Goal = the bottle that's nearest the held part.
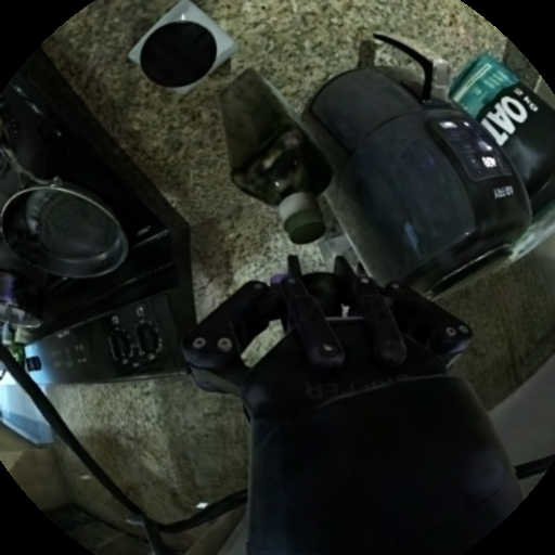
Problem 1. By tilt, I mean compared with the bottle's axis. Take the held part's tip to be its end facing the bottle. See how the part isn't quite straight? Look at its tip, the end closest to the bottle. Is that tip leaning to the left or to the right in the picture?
Right
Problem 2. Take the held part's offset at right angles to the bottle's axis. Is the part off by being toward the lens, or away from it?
Away from the lens, 11 mm.
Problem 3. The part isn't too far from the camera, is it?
Yes, it is.
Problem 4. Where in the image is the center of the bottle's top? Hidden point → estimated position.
(308, 233)
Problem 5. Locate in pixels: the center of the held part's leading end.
(318, 280)
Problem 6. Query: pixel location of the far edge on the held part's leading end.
(320, 287)
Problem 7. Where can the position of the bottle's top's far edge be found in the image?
(311, 242)
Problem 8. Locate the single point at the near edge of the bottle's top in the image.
(304, 223)
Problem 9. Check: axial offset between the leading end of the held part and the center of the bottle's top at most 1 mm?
No
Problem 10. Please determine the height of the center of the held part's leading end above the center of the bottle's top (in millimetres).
31 mm
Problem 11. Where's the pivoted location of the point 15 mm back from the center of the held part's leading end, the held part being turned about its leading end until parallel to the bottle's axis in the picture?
(324, 300)
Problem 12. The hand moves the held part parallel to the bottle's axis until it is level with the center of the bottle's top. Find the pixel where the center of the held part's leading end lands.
(305, 242)
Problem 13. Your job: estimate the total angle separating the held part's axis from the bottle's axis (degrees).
14°
